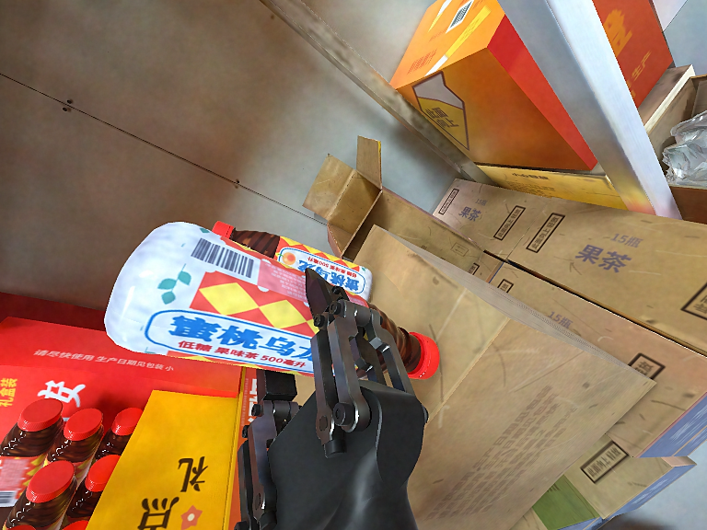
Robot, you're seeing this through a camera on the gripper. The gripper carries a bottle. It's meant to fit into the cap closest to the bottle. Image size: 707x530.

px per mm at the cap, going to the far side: 0.8
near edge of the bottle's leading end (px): (420, 356)
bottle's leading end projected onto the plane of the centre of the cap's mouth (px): (410, 353)
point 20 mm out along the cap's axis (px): (393, 350)
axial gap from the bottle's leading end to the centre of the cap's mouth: 5 mm
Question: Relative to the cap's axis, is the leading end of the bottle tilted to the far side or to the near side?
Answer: far side
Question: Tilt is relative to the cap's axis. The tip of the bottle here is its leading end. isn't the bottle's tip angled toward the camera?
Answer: no
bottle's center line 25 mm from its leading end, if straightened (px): (384, 347)
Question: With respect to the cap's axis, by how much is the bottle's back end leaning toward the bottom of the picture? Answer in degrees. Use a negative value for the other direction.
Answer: -2
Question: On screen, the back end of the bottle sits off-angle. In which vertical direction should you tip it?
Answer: Down
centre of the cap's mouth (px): (410, 354)
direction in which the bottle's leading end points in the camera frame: [0.80, 0.37, 0.48]
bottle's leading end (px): (406, 352)
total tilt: 3 degrees
